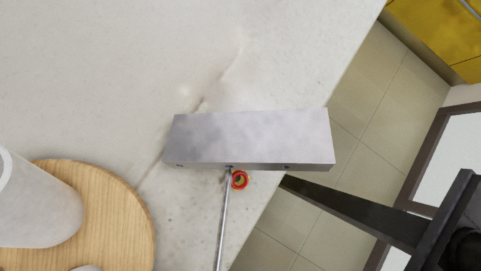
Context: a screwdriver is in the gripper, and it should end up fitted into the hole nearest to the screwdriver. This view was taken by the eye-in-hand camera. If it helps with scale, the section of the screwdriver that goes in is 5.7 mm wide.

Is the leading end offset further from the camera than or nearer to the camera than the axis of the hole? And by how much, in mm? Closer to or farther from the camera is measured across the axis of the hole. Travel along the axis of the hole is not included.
Can't tell exactly from this view: somewhere between 5.0 mm nearer and 7.0 mm further. A closer look or another angle would help.

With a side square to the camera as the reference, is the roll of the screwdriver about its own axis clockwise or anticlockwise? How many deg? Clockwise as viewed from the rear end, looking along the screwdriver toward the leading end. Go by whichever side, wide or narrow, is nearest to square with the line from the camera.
Unclear from this view: somewhere between 35 degrees clockwise and 33 degrees anticlockwise. I'd look again from closer, or from another side.

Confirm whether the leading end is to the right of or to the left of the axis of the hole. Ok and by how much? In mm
0.7 mm right

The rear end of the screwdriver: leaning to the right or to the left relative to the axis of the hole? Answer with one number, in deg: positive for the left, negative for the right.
1

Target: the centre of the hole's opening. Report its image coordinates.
(229, 166)

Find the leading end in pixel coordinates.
(229, 168)

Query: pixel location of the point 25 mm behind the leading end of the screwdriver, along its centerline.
(225, 199)

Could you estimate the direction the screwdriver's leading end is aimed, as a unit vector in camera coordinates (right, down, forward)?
[0.10, -0.90, 0.43]

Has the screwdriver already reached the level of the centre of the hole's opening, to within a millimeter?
yes

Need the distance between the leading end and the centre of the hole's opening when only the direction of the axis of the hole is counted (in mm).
0.4

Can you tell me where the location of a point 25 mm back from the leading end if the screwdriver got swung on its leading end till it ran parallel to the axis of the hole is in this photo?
(226, 199)
